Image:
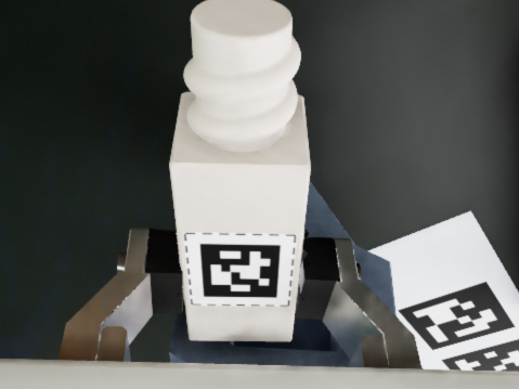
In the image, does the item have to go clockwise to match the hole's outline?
Yes.
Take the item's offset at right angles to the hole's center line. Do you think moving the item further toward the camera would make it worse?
Yes
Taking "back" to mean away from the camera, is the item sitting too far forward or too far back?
too far forward
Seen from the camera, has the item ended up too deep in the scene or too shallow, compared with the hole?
Too shallow
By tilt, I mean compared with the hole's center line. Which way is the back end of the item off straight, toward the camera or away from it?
Away from the camera, by 4°.
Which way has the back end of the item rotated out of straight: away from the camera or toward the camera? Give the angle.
Away from the camera, 4°
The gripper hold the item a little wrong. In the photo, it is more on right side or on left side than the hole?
Left side
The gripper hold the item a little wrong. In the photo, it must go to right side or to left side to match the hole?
Right side
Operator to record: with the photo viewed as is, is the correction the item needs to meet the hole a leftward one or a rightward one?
Rightward
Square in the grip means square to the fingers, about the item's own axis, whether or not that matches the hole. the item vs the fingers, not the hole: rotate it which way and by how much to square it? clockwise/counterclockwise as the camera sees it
counterclockwise, 2°
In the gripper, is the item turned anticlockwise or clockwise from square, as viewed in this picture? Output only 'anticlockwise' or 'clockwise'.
clockwise
